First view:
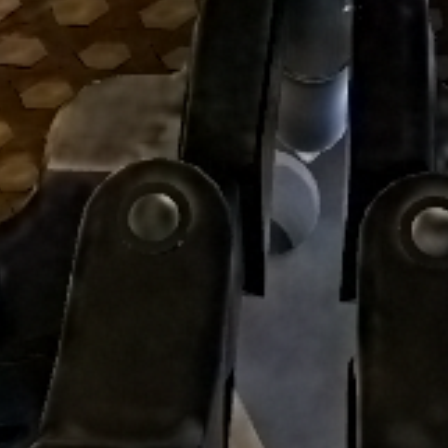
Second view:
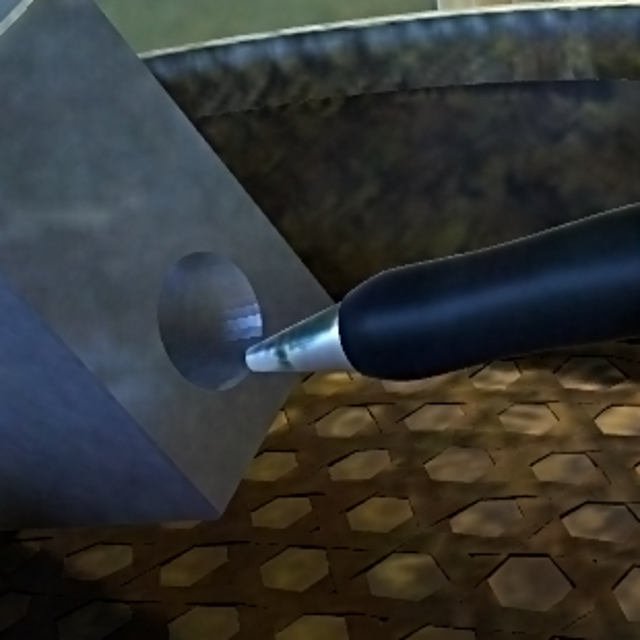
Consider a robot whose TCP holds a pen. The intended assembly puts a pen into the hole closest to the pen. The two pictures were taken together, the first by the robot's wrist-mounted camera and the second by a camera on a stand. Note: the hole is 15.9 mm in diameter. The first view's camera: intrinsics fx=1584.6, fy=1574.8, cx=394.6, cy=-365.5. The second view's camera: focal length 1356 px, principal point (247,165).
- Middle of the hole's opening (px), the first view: (267,202)
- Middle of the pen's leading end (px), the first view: (307,153)
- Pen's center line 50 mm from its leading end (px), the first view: (313,31)
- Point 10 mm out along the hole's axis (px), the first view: (273,181)
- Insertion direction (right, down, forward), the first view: [-0.16, 0.58, 0.80]
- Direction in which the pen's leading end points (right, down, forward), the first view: [-0.06, 0.57, 0.82]
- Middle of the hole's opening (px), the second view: (211,320)
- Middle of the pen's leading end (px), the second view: (253,359)
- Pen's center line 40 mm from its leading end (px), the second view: (594,280)
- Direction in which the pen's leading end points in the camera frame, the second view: [-0.75, 0.26, 0.61]
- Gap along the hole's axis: 9.9 mm
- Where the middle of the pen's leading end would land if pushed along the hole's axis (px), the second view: (192,369)
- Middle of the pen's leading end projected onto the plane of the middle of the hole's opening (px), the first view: (300,174)
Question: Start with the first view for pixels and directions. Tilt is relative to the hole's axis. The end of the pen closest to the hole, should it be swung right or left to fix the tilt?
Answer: It should be swung left.
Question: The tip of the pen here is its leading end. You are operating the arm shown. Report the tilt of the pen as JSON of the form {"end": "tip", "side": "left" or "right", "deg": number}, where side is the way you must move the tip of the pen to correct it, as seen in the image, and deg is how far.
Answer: {"end": "tip", "side": "left", "deg": 5.2}
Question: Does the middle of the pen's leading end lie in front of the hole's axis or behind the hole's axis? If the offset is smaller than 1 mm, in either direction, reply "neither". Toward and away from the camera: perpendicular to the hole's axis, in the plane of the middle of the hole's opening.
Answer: Behind
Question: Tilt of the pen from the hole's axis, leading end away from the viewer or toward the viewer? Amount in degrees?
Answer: Away, 3.3 degrees
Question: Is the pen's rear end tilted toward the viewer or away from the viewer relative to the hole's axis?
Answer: Toward
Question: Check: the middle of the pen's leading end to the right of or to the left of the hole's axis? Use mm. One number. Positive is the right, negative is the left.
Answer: 3.3
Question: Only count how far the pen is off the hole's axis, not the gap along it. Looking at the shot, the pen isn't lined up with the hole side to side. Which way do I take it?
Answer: Left
